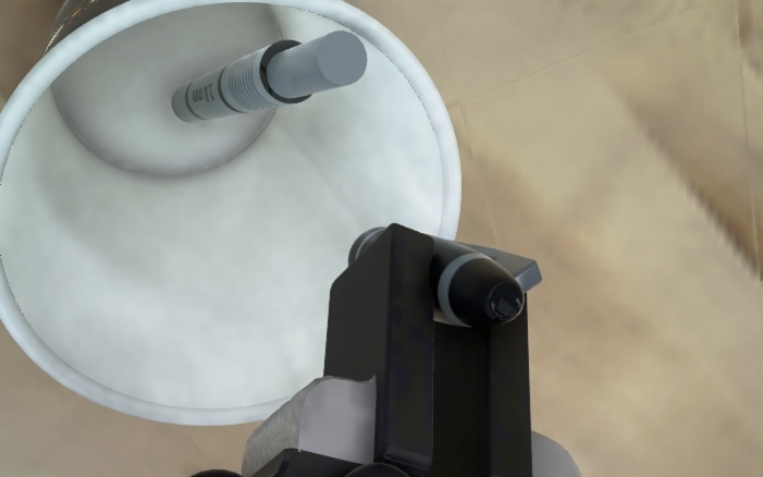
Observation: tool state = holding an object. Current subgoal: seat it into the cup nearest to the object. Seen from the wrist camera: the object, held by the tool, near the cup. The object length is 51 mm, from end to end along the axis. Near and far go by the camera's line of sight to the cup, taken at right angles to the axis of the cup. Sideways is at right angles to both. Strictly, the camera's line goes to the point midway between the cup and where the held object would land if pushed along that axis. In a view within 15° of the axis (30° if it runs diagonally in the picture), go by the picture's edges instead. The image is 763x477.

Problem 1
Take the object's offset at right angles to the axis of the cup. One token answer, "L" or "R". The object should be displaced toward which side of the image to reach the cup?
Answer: L
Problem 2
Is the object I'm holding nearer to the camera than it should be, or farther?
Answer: It's farther than it should be.
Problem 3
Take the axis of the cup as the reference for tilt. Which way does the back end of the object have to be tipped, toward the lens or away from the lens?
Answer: Away from the lens
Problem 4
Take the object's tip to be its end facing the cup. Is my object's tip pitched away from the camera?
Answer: Yes.
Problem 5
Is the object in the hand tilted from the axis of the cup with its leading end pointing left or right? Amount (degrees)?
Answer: left, 11°
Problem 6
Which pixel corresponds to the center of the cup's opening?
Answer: (238, 228)
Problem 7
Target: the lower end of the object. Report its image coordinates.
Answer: (380, 261)
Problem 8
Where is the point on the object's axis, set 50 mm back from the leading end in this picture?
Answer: (504, 300)
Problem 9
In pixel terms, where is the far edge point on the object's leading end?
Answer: (397, 290)
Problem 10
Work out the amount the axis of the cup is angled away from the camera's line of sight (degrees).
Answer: 27°
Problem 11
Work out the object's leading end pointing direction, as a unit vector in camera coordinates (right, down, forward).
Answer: [-0.37, -0.10, 0.92]
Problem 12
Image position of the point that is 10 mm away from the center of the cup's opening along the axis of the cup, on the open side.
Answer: (247, 252)
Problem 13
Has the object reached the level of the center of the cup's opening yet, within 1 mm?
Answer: no
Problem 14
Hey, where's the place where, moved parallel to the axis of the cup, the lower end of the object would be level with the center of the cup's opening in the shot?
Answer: (362, 233)
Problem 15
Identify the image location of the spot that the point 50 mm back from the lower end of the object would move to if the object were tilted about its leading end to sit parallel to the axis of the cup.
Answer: (485, 424)
